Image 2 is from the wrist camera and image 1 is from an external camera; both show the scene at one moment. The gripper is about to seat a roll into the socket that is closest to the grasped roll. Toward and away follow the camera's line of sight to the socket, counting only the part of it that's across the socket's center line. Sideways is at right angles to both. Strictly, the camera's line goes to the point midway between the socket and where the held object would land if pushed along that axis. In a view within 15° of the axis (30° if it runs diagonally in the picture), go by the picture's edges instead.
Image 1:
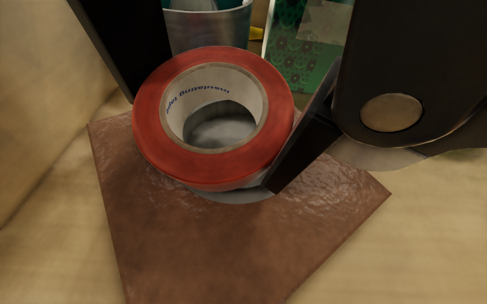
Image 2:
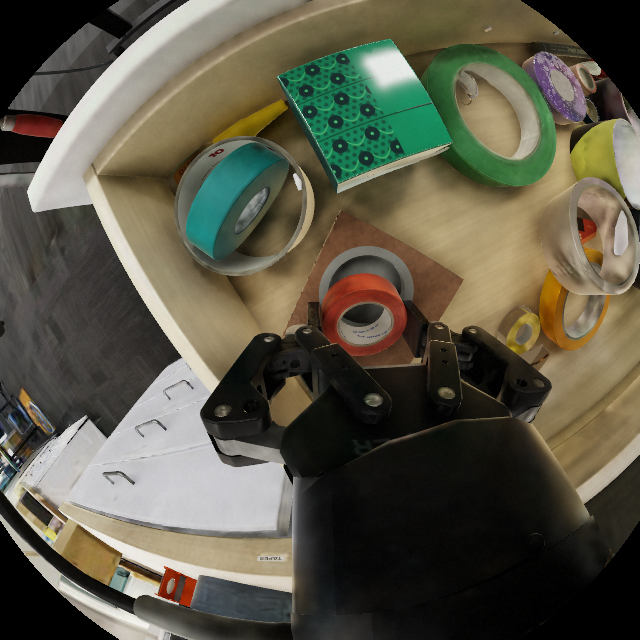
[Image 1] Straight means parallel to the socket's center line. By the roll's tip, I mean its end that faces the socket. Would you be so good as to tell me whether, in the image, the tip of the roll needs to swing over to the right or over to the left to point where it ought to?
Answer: It needs to swing 4° over to the left.

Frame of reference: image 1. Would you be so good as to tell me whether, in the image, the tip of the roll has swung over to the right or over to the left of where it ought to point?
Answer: It has swung 4° over to the right.

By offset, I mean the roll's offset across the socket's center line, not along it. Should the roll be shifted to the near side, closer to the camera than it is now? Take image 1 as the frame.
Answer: No

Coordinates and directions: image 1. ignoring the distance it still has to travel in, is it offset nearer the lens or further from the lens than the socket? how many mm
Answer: nearer the lens, 3.5 mm

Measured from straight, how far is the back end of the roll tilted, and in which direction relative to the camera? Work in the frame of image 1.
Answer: 14°, toward the camera

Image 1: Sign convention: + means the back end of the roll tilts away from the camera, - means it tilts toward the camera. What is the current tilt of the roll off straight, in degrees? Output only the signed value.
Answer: -14
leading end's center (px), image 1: (220, 130)
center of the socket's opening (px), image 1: (237, 136)
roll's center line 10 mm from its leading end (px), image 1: (217, 117)
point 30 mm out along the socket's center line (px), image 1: (242, 81)
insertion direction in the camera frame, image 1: [-0.09, 0.55, 0.83]
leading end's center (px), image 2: (361, 308)
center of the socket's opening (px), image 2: (367, 294)
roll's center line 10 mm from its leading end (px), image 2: (363, 317)
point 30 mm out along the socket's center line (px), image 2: (373, 310)
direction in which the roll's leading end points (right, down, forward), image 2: [-0.02, -0.61, 0.79]
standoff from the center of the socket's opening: 8.0 mm
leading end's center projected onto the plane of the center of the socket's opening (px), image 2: (359, 303)
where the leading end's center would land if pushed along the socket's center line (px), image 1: (220, 141)
